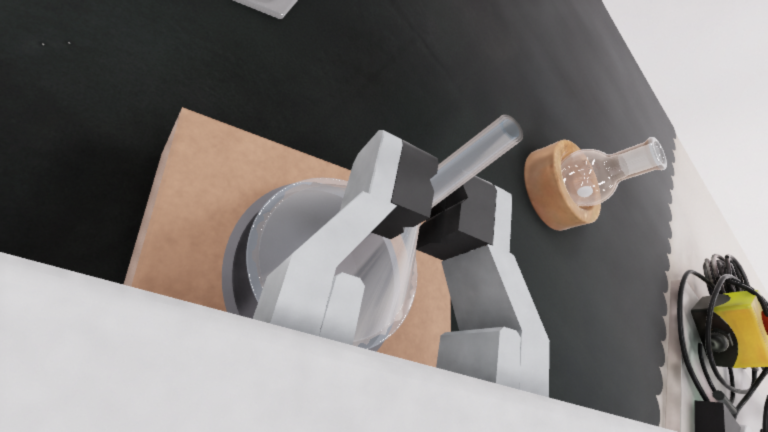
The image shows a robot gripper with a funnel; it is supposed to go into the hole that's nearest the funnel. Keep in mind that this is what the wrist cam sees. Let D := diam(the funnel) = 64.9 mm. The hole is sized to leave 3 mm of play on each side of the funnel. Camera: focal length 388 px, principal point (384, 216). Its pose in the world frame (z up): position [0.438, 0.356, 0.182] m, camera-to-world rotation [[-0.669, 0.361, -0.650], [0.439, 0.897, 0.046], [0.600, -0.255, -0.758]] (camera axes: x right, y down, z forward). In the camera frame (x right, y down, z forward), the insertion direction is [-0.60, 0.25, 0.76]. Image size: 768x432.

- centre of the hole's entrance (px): (324, 275)
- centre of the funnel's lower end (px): (340, 259)
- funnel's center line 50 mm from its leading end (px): (413, 202)
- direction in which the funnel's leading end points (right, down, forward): [-0.47, 0.38, 0.80]
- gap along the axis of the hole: 17.7 mm
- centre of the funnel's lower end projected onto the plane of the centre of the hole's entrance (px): (316, 266)
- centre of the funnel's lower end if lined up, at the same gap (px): (347, 268)
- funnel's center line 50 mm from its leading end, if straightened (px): (438, 226)
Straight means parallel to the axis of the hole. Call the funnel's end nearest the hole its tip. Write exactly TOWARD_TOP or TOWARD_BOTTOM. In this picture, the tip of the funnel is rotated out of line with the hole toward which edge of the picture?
TOWARD_BOTTOM
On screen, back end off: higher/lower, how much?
Higher, 9°
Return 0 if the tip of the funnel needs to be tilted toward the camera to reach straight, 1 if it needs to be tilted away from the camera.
0
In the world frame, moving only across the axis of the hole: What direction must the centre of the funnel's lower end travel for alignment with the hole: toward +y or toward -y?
+y
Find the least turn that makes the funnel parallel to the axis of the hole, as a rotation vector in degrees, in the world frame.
[-10, -4, 0]
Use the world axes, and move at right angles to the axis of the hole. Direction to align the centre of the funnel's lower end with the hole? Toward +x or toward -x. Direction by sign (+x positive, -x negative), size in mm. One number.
-1.1
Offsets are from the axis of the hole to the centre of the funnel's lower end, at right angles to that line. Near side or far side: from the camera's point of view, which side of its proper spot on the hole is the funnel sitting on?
Near side
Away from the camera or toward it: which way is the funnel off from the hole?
toward
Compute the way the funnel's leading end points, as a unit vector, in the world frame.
[-0.07, 0.17, -0.98]
